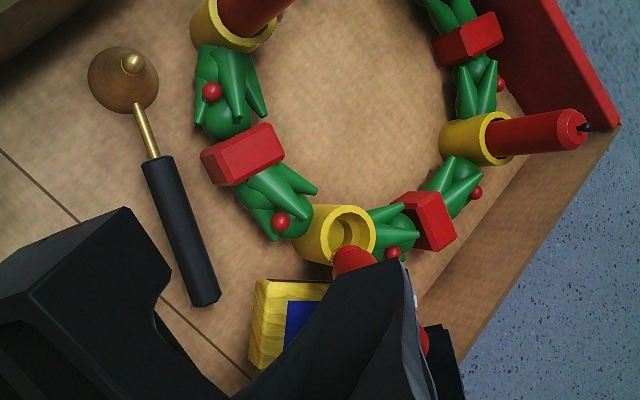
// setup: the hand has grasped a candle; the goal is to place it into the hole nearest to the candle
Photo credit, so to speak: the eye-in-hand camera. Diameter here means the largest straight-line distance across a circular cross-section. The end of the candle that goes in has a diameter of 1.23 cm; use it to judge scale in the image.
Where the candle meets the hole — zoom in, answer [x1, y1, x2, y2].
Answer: [260, 160, 410, 310]
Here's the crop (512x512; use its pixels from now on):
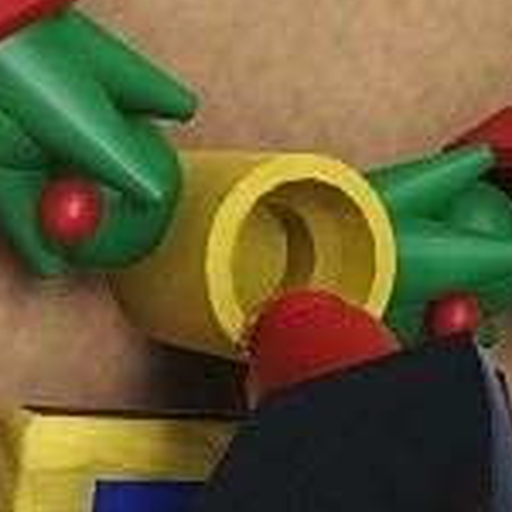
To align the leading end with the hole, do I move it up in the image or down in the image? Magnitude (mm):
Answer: 7.9 mm up
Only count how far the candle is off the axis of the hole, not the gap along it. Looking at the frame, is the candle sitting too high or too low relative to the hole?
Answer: Too low
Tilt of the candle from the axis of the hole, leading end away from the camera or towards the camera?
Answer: away
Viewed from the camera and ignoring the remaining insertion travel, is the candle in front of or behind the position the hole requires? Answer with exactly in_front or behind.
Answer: in_front
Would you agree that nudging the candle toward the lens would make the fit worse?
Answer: Yes
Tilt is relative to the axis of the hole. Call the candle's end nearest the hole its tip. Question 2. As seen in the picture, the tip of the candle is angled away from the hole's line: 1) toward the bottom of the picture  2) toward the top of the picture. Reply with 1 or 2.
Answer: 2
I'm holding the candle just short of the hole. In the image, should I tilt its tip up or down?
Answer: Down
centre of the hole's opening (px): [304, 263]
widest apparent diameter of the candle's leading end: 114 px
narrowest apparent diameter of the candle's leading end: 102 px
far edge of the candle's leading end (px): [354, 350]
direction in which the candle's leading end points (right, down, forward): [-0.17, -0.29, 0.94]
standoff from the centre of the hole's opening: 4.7 mm
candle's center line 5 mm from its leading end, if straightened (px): [327, 342]
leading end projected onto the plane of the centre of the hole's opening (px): [280, 332]
